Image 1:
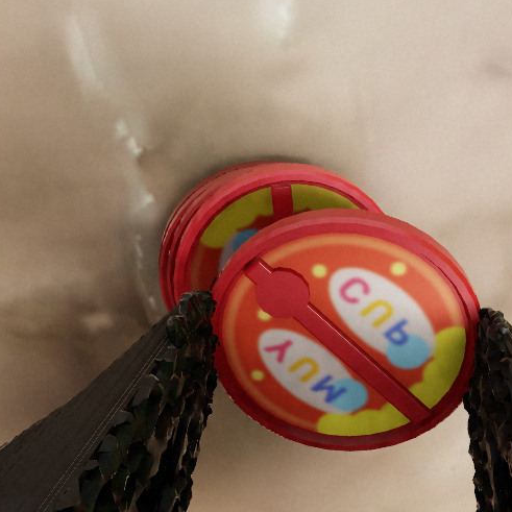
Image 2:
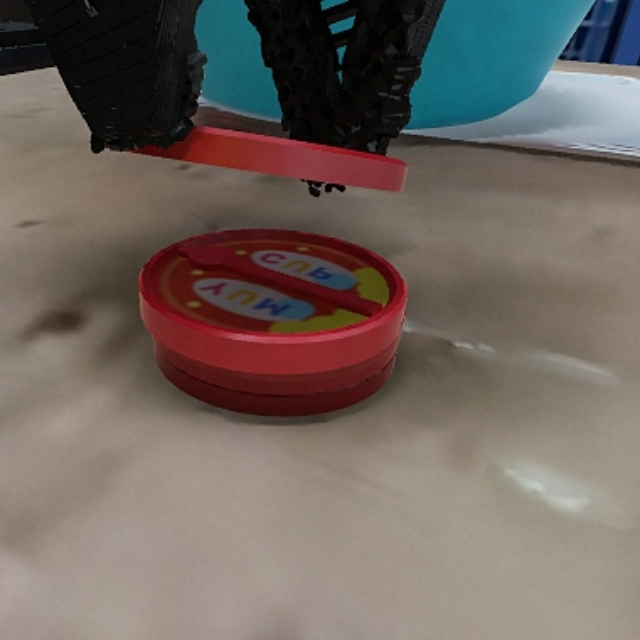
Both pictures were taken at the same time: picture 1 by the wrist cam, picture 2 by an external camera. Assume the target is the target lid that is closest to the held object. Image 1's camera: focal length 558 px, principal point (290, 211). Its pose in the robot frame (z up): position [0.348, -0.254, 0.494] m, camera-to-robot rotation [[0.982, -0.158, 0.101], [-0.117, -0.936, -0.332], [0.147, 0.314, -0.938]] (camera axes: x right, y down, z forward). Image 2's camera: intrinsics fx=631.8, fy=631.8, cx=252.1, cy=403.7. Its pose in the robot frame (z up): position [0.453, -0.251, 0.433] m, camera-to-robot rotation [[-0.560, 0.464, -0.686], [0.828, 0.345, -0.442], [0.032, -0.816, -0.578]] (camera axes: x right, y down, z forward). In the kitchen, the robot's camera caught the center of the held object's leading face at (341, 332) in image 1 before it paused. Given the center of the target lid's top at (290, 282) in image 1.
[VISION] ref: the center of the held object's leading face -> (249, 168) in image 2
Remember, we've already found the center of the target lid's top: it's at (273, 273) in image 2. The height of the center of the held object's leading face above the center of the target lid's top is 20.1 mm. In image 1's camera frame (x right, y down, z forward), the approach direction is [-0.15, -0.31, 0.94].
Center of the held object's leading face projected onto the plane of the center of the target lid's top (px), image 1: (320, 285)
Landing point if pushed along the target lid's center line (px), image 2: (246, 282)

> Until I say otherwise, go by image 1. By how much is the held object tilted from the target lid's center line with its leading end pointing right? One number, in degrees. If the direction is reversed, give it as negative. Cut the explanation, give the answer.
15.3

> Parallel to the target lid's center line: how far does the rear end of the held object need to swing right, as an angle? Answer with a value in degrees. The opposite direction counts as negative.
15.3
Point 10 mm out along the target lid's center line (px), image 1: (298, 304)

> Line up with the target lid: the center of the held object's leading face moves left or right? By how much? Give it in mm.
5.7 mm left

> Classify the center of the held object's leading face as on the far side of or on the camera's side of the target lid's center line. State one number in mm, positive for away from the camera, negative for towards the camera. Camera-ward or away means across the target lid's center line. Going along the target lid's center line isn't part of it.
3.2

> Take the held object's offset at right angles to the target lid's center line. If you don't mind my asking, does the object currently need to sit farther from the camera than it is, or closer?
closer
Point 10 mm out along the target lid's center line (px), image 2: (276, 221)
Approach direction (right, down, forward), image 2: [-0.03, 0.82, 0.58]
